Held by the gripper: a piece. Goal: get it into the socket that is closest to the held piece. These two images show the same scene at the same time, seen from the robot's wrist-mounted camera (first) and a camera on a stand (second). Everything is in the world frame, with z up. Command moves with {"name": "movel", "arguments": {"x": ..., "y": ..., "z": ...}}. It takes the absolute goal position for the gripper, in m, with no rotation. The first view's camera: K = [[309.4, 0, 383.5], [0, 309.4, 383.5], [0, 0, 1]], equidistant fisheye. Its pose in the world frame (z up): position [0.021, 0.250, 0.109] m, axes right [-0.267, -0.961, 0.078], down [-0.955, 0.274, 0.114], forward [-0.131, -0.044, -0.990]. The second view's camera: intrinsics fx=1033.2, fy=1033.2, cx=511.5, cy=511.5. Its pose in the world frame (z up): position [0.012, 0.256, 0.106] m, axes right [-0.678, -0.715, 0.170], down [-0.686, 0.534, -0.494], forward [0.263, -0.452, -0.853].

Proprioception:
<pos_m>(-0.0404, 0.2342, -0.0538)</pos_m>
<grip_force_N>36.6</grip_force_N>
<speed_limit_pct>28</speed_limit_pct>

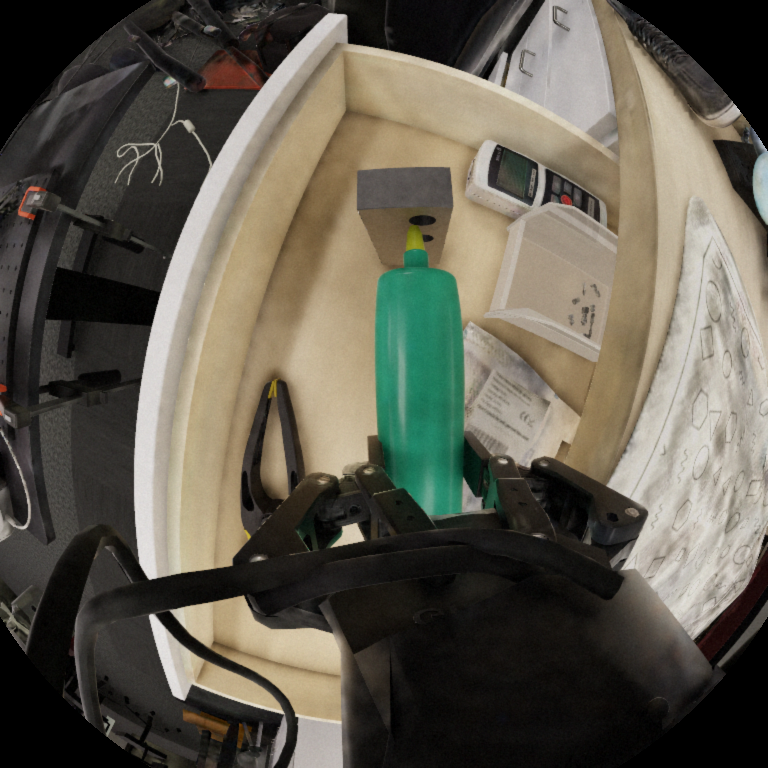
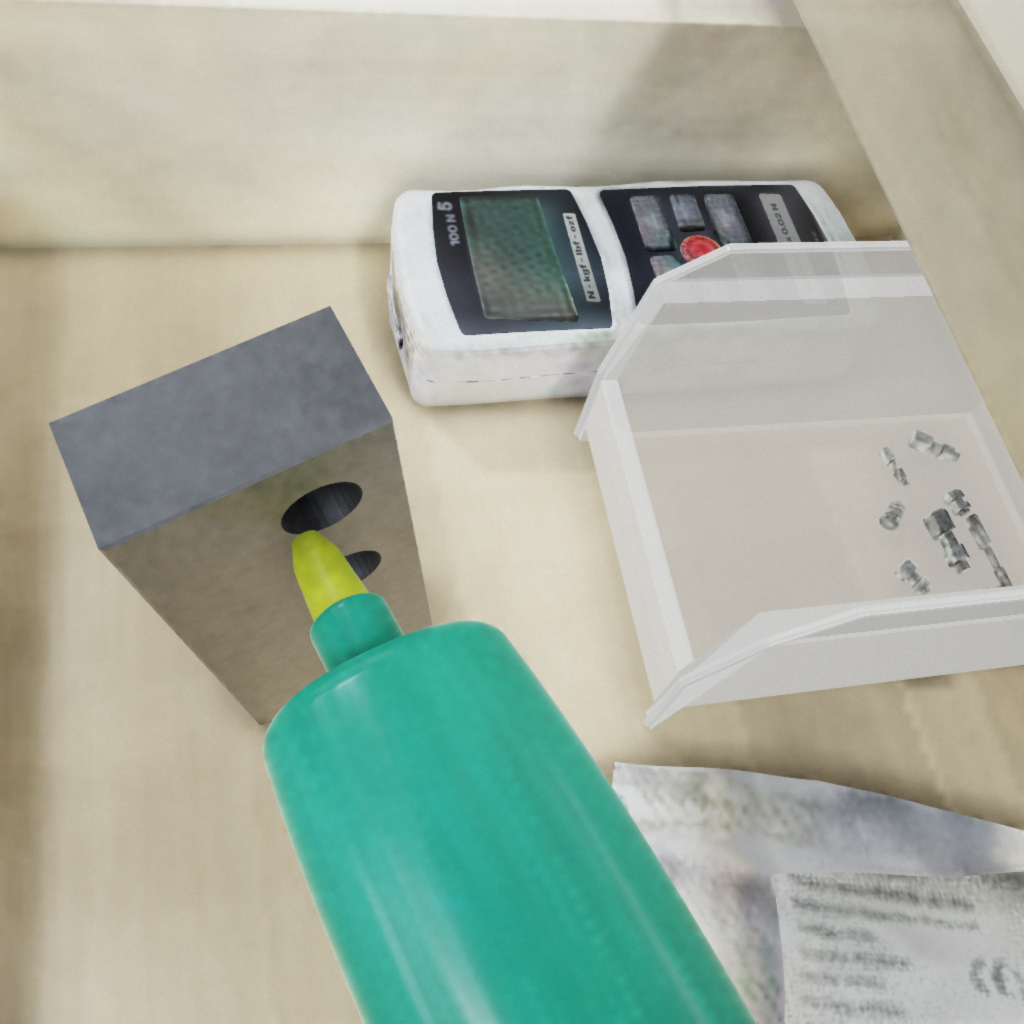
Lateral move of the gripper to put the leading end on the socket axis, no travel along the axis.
{"name": "movel", "arguments": {"x": -0.0415, "y": 0.2300, "z": -0.0507}}
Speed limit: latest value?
28%
